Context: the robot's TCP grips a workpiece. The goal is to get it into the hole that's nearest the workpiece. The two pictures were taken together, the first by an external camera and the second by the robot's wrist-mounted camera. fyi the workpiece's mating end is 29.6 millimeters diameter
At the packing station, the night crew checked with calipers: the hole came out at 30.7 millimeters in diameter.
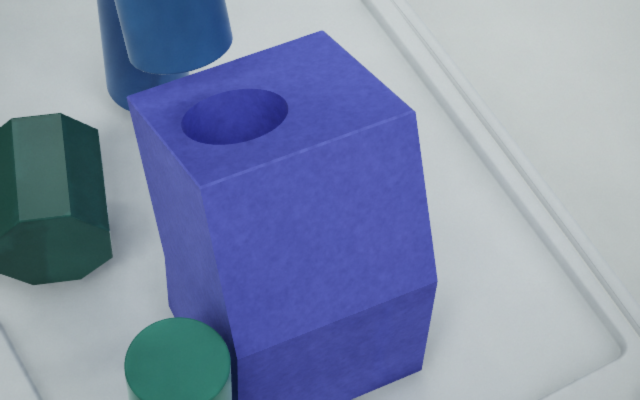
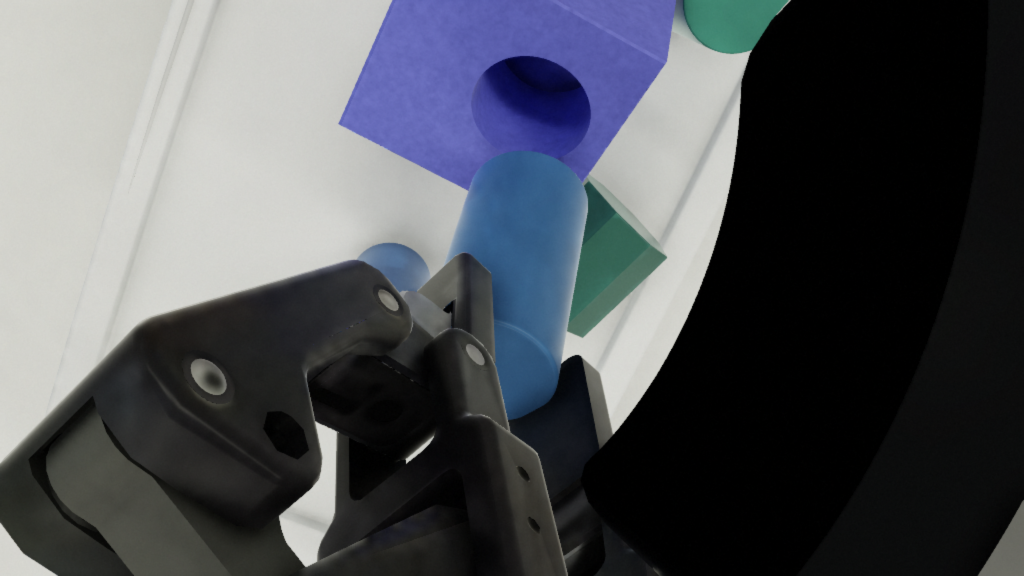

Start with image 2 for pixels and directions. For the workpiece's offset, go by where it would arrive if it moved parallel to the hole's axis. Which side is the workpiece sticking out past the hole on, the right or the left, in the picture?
right
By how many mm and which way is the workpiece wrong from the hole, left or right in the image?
6 mm right
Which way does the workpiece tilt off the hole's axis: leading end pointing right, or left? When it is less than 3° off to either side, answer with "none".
none
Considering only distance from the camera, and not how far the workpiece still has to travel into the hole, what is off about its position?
It is too far from the camera
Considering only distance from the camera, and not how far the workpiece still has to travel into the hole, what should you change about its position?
Move it closer to the camera
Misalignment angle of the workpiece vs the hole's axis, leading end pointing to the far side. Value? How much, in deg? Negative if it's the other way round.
1
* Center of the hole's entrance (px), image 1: (234, 116)
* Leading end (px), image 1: (181, 48)
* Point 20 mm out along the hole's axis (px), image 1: (222, 53)
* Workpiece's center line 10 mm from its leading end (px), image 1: (173, 16)
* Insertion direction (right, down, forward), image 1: [0.14, 0.83, 0.54]
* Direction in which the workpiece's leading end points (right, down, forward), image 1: [0.15, 0.82, 0.56]
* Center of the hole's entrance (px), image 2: (530, 110)
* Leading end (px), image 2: (528, 199)
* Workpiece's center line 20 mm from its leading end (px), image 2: (515, 250)
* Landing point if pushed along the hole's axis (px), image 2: (542, 154)
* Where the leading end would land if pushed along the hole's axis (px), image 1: (194, 111)
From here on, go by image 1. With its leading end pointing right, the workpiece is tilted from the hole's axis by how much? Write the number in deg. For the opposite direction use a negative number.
1
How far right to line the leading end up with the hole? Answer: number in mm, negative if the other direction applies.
11
